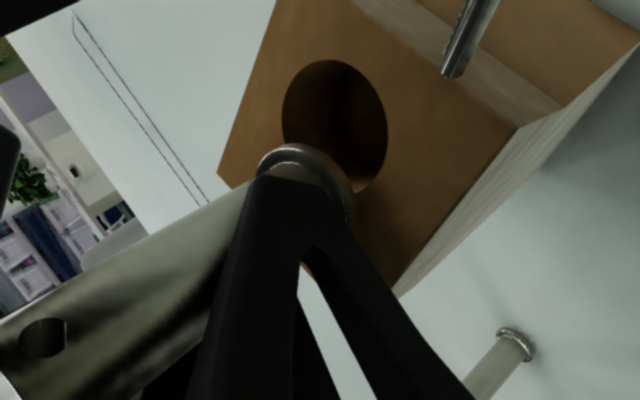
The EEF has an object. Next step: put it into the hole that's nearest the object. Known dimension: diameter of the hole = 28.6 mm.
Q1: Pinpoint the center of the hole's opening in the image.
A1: [330, 130]
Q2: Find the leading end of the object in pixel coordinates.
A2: [308, 197]
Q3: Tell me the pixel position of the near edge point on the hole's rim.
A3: [383, 109]
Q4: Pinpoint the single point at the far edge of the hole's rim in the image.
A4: [286, 147]
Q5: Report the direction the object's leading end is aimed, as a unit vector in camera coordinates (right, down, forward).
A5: [0.56, -0.40, 0.73]
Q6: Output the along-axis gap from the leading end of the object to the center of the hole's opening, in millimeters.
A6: 5 mm
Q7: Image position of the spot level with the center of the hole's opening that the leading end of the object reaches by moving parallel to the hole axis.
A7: [321, 192]
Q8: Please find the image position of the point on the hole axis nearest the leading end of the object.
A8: [316, 133]
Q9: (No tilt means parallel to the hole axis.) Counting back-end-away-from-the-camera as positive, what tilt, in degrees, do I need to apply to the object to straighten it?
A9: 2.3 degrees
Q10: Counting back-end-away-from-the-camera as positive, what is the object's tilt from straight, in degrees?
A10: -2.3 degrees
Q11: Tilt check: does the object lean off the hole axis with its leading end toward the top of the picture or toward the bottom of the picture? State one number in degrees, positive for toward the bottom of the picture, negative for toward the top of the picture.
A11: -8.6
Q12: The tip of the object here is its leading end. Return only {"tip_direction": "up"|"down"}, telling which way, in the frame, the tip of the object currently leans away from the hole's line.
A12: {"tip_direction": "up"}
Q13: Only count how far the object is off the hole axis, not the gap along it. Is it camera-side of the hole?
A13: No.
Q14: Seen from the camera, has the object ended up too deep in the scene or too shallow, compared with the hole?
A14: Too deep
